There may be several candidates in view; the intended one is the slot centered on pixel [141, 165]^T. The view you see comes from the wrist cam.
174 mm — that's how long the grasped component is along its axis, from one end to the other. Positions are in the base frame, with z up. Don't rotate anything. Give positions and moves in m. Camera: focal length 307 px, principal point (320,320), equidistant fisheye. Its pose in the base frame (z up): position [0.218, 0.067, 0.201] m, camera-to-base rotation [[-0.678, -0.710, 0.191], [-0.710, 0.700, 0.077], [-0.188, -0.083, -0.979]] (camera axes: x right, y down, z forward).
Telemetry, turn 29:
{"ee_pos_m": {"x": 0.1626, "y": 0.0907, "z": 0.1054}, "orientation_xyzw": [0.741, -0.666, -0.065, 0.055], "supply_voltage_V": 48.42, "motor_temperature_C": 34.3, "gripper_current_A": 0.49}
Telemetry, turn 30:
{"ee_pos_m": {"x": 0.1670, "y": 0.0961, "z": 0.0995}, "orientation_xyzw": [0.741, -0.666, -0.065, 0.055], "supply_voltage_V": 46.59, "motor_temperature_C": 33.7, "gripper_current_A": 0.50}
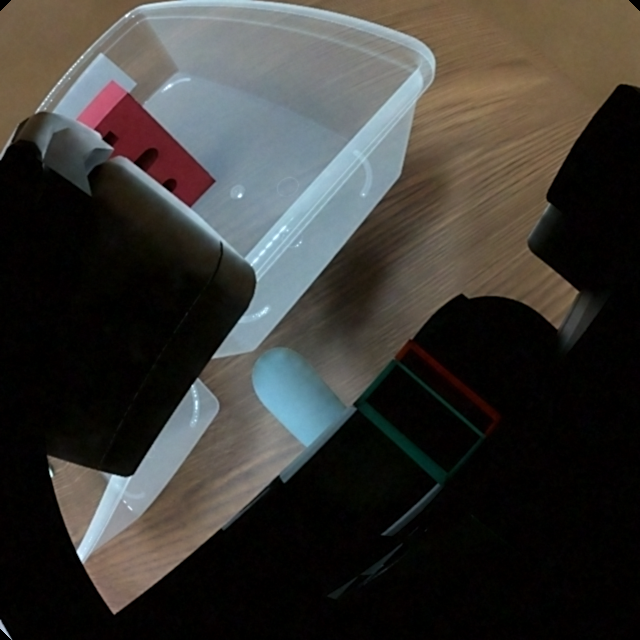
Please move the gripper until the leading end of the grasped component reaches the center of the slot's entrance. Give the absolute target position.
{"x": 0.3076, "y": 0.0857, "z": 0.0883}
